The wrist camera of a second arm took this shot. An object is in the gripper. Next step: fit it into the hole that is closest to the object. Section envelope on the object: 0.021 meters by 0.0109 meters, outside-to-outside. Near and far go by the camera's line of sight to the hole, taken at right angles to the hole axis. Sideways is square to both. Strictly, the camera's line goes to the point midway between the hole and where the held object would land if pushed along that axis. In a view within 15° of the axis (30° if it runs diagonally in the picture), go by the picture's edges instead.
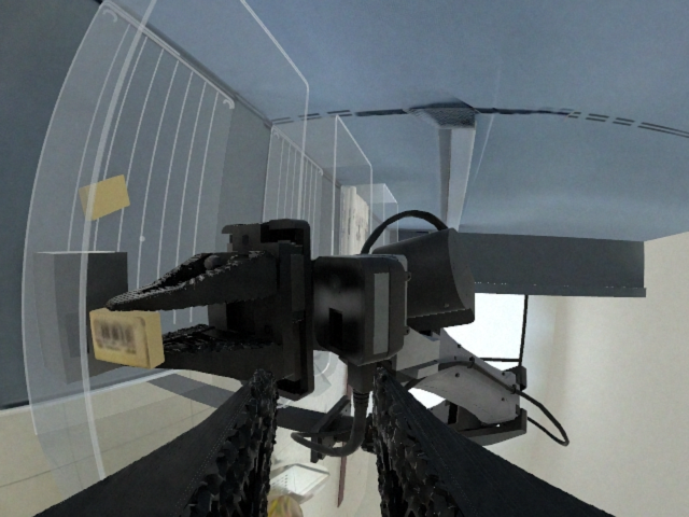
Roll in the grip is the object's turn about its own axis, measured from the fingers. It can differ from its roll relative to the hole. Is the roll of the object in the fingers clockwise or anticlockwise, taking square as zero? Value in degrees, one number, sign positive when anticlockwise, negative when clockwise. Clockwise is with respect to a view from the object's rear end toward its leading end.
0
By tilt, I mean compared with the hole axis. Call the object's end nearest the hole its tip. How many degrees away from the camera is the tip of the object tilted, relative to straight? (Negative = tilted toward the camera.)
-13°
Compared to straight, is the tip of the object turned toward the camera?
Yes
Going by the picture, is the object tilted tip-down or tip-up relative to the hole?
tip-down
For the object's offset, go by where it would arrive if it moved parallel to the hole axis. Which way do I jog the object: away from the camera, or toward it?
away
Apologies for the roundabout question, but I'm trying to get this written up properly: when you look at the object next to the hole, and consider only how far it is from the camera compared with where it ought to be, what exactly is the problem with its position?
It's too close to the camera
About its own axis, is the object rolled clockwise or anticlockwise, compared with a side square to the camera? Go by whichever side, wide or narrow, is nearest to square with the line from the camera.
Anticlockwise
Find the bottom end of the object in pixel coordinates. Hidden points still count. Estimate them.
[99, 333]
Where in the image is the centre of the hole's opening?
[77, 334]
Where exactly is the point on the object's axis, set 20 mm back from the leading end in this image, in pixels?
[132, 337]
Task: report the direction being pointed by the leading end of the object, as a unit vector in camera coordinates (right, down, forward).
[-1.00, 0.00, 0.04]
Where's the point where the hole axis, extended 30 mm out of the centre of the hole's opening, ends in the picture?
[105, 347]
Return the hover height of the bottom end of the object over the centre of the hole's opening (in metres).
0.034
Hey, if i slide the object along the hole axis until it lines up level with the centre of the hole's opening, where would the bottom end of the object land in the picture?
[68, 320]
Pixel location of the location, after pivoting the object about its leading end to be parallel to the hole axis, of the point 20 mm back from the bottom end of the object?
[123, 342]
